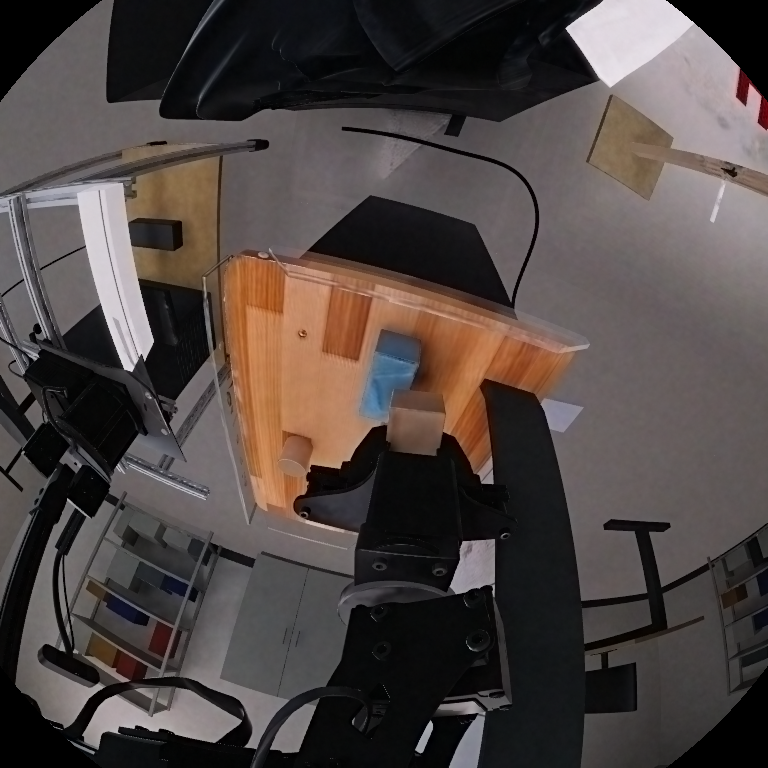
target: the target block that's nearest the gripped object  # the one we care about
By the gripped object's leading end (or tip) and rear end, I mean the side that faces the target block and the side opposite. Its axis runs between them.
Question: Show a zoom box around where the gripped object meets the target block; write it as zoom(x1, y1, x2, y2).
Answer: zoom(340, 310, 550, 520)
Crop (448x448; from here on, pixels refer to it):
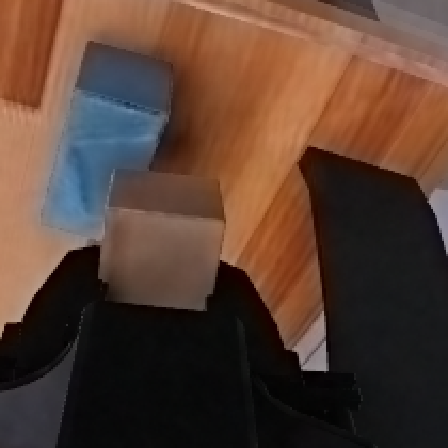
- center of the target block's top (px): (97, 175)
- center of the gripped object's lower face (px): (153, 268)
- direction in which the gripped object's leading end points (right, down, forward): [0.11, -0.33, 0.94]
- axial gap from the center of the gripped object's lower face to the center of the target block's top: 27.8 mm
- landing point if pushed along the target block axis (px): (160, 201)
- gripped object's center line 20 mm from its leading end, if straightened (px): (147, 324)

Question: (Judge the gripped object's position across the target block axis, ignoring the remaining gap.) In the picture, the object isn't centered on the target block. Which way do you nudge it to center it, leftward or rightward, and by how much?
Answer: Leftward, 20.6 mm

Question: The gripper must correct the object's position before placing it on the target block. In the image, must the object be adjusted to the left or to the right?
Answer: To the left

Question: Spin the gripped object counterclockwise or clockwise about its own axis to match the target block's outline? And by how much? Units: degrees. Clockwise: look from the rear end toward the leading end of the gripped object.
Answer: clockwise, 11°

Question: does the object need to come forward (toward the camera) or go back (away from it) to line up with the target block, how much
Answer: forward, 7.5 mm

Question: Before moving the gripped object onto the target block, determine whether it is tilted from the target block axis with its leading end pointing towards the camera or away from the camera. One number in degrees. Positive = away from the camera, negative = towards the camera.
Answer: 22
